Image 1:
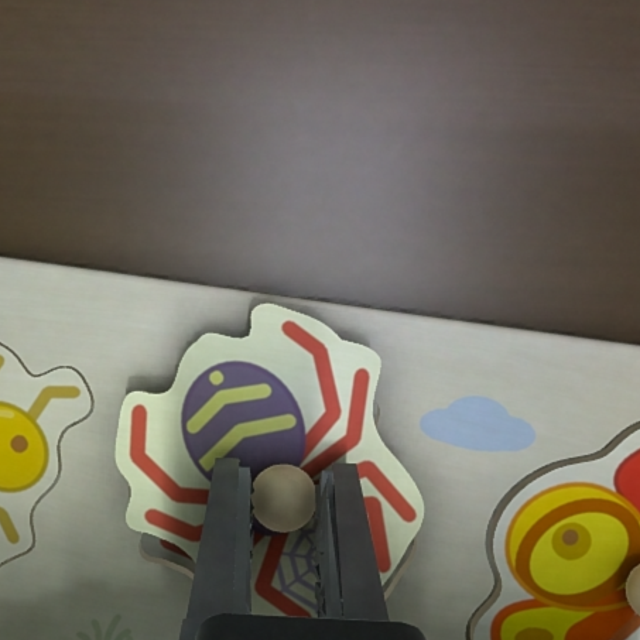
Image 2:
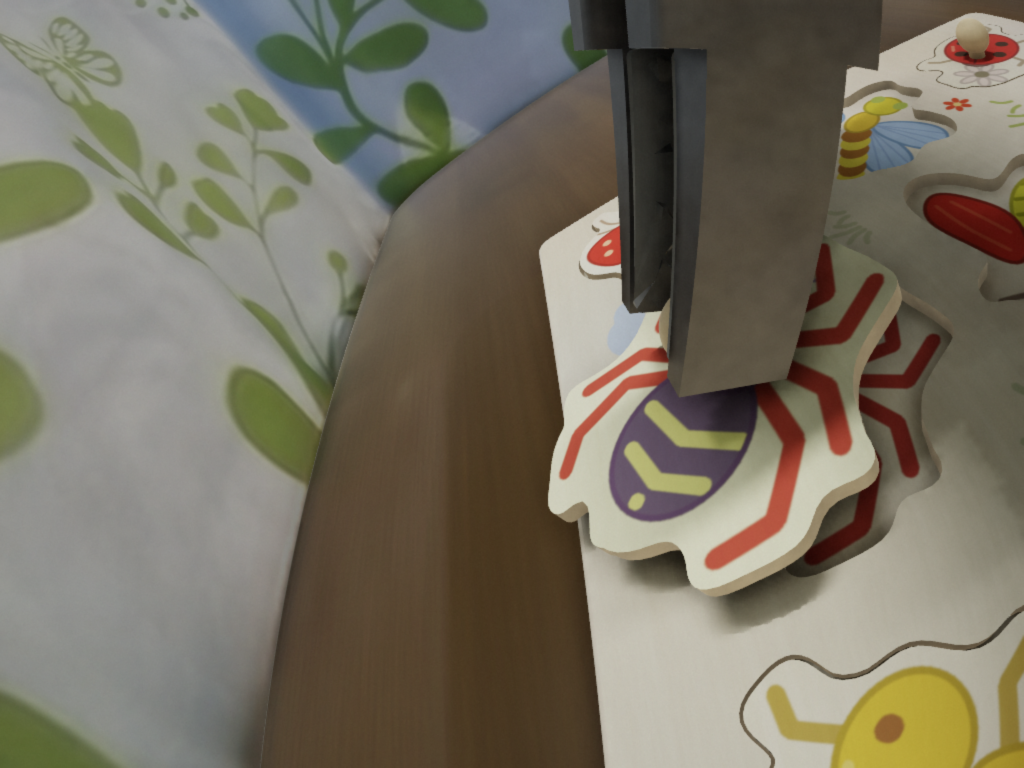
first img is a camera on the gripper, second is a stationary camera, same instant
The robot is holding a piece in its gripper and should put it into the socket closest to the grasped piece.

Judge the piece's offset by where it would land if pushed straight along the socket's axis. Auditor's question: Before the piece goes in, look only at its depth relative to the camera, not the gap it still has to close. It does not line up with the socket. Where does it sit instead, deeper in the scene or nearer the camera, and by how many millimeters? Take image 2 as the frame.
Nearer the camera, 3 mm
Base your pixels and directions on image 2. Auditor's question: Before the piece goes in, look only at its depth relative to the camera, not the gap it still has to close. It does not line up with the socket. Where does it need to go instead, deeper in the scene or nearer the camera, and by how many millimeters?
Deeper in the scene, 3 mm
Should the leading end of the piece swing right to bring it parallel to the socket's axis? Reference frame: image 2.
No
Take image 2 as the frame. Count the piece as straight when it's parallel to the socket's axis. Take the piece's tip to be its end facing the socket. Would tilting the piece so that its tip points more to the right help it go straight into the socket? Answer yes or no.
no
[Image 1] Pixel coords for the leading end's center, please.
[272, 470]
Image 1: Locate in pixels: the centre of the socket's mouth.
[276, 509]
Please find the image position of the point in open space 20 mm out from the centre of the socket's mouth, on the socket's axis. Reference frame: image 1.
[278, 539]
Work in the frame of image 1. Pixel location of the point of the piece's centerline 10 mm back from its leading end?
[274, 476]
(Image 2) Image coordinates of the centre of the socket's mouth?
[790, 394]
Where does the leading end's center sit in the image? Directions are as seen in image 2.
[717, 391]
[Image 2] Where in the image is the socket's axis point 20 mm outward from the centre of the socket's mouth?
[760, 313]
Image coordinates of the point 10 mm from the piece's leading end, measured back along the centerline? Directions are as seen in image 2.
[687, 353]
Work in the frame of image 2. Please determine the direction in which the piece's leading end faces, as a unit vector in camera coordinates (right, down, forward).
[0.68, 0.56, 0.48]
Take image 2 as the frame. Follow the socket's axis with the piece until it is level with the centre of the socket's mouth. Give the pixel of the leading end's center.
[739, 434]
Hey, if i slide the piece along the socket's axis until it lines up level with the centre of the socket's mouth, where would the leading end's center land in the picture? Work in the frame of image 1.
[272, 455]
